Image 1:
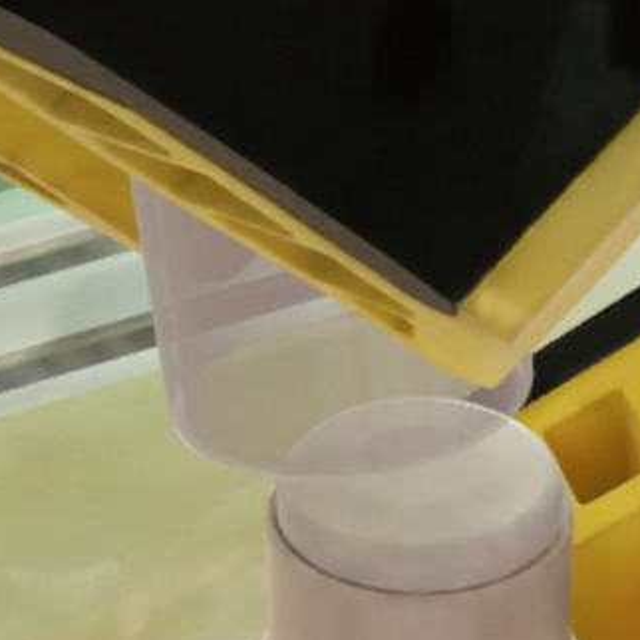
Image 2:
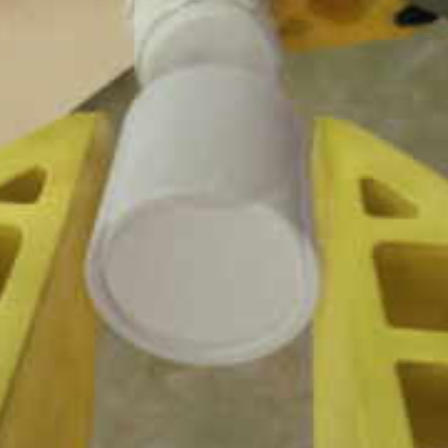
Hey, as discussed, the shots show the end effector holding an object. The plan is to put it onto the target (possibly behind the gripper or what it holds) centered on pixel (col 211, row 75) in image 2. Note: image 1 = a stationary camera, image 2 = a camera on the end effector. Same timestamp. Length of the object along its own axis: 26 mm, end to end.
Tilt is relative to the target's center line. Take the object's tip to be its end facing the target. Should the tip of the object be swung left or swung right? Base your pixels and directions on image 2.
It should be swung left.
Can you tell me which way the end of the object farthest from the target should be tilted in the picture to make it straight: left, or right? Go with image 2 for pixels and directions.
Right
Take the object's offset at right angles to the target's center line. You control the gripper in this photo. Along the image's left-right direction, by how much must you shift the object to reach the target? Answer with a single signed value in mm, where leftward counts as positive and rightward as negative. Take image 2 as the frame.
-1 mm
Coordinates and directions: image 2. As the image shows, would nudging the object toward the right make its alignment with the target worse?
No
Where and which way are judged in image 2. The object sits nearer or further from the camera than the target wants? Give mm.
Further, 6 mm.
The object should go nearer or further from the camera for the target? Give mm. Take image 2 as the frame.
Nearer, 6 mm.
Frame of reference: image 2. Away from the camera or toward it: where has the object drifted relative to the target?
Away from it
